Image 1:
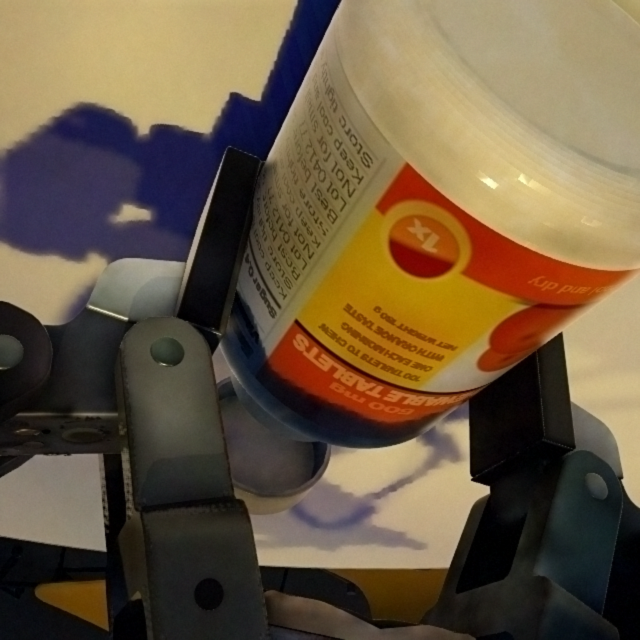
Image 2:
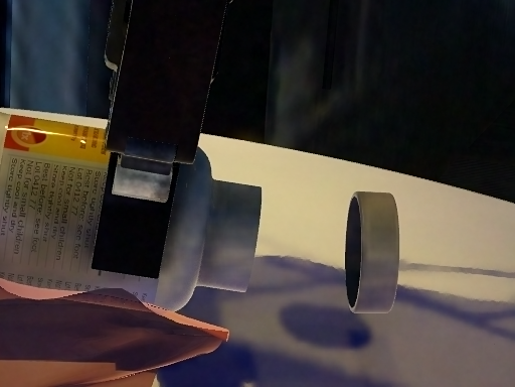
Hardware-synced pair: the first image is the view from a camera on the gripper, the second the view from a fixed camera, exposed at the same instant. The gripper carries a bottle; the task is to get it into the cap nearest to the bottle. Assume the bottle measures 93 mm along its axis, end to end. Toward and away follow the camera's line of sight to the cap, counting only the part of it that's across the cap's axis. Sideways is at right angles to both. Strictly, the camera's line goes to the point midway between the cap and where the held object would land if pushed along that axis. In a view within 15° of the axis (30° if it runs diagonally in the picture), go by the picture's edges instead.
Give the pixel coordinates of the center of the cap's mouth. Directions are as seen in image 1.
[266, 430]
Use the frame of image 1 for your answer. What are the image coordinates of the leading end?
[299, 372]
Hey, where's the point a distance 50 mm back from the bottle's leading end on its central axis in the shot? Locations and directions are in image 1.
[403, 246]
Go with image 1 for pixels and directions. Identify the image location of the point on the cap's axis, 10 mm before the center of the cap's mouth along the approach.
[277, 411]
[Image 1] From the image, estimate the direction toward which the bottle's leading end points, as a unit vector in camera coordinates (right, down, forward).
[-0.39, 0.51, 0.76]
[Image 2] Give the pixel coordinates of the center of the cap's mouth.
[353, 252]
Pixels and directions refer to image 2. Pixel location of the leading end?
[252, 239]
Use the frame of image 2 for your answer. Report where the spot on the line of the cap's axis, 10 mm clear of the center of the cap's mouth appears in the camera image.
[323, 251]
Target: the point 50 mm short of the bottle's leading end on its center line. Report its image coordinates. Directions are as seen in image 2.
[100, 216]
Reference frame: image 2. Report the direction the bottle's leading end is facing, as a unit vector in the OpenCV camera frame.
[0.98, 0.15, 0.08]
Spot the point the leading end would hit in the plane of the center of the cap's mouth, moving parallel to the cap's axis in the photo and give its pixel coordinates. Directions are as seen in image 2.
[354, 242]
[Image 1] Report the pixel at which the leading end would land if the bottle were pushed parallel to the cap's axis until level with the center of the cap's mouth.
[257, 441]
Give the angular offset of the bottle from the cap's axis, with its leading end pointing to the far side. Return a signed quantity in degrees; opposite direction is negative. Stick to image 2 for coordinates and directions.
0
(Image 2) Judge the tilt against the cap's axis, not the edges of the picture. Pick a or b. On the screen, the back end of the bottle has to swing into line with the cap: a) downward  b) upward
a
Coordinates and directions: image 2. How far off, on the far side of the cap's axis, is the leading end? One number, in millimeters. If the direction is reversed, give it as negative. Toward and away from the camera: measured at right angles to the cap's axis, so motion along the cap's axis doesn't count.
-3
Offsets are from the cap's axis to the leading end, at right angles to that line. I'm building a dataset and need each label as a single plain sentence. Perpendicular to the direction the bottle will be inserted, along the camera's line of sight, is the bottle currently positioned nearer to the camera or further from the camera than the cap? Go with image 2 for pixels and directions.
It is positioned nearer to the camera.
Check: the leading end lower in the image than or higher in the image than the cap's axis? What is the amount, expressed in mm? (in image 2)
Higher, 3 mm
